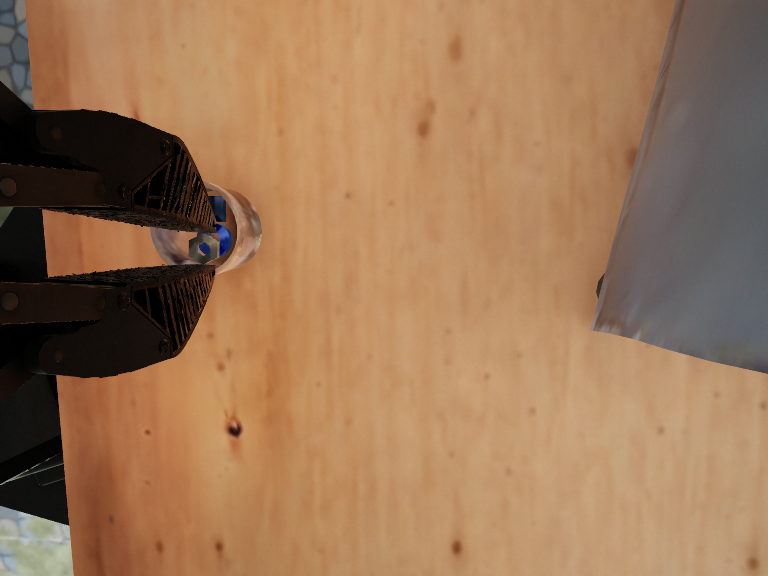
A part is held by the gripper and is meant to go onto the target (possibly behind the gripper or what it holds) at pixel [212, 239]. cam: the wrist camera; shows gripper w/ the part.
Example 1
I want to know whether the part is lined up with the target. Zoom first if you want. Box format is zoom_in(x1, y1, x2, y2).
zoom_in(160, 180, 290, 310)
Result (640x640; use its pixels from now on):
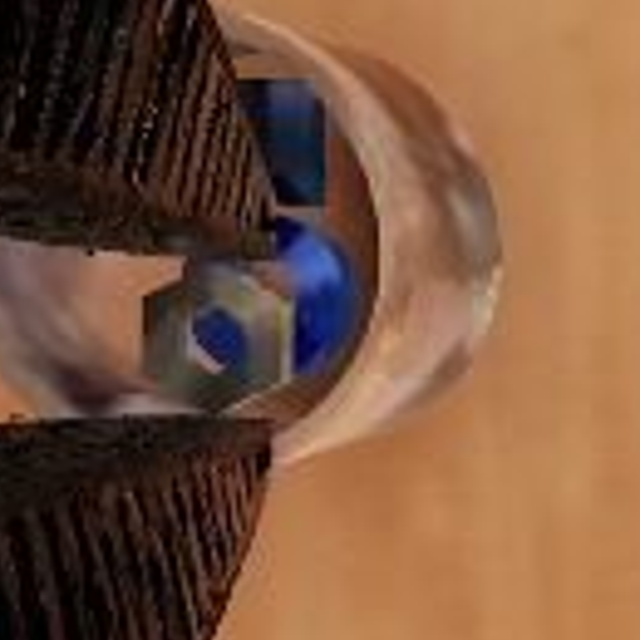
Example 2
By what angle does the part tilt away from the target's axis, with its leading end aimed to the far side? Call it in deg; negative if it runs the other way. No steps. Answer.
18
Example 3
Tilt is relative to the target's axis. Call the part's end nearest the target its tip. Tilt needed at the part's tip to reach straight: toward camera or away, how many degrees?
Toward, 18°
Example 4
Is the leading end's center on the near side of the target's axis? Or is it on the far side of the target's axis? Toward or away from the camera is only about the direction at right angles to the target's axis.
near side
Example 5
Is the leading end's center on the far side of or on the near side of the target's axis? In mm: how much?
8.6 mm to the near side
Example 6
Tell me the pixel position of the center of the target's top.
x=257, y=293
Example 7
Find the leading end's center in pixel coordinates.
x=223, y=338
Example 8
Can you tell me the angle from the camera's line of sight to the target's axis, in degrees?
27
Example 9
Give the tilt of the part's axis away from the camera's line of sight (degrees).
10
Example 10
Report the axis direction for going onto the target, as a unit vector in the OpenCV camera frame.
[0.12, -0.08, 0.99]
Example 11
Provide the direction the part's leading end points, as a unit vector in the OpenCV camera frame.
[-0.19, -0.08, 0.98]
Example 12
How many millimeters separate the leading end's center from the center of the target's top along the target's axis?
23.0 mm
